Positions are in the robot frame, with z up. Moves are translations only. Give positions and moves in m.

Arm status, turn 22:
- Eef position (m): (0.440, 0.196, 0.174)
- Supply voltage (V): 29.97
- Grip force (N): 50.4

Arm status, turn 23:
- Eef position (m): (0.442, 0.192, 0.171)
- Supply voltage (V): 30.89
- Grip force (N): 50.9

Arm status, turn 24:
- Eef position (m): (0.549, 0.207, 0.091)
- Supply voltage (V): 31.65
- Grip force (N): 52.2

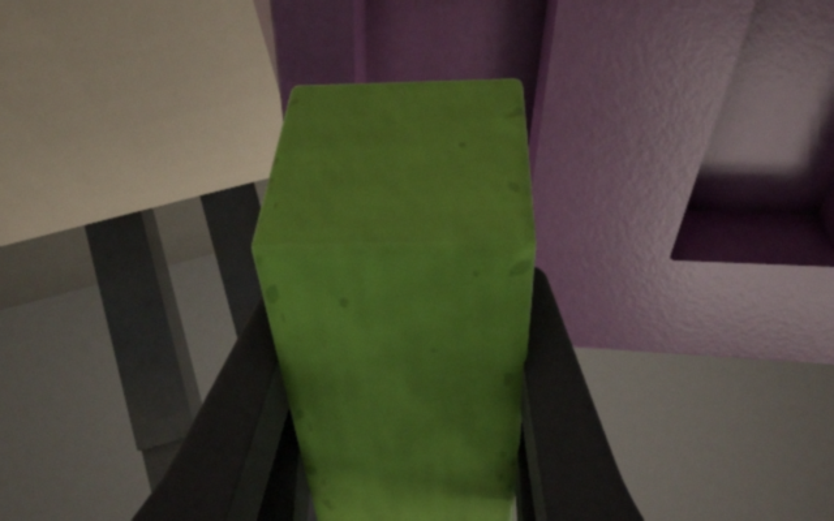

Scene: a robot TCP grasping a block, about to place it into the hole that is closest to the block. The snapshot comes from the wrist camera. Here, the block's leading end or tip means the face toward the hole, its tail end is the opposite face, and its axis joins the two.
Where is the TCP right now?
(0.549, 0.207, 0.091)
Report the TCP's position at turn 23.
(0.442, 0.192, 0.171)
